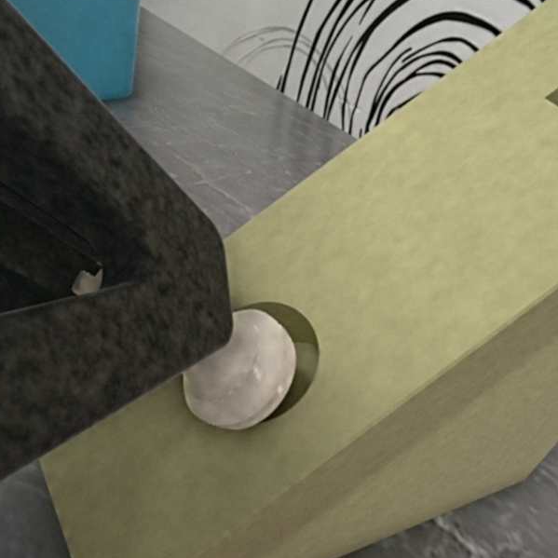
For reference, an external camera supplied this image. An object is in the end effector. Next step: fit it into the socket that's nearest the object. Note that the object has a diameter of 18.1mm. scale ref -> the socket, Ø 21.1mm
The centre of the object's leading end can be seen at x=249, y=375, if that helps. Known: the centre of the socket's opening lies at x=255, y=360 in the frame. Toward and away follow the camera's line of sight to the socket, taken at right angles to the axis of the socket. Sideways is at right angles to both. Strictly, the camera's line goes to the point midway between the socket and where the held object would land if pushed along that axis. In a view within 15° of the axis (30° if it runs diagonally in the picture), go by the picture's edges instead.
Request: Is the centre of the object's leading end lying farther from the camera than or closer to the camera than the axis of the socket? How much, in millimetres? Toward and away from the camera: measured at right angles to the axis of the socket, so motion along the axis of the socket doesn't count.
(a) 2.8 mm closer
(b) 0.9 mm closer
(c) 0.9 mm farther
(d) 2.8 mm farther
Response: a

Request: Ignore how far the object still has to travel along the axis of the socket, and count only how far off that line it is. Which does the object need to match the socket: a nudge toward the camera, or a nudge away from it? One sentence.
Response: It needs a nudge away from the camera.

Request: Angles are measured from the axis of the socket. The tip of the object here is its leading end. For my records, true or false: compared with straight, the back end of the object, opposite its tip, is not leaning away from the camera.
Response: False

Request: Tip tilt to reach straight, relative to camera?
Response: 15° away from the camera.

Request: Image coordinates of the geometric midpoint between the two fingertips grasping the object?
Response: x=148, y=302

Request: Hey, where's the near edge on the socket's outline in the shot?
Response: x=299, y=400

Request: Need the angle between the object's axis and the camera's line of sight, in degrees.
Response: 47°

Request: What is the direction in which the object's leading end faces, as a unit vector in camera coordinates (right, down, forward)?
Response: [0.54, 0.44, 0.72]

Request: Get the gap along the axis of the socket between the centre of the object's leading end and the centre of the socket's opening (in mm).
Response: 2.5 mm

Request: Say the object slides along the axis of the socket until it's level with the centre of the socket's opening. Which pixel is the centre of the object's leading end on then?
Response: x=256, y=381
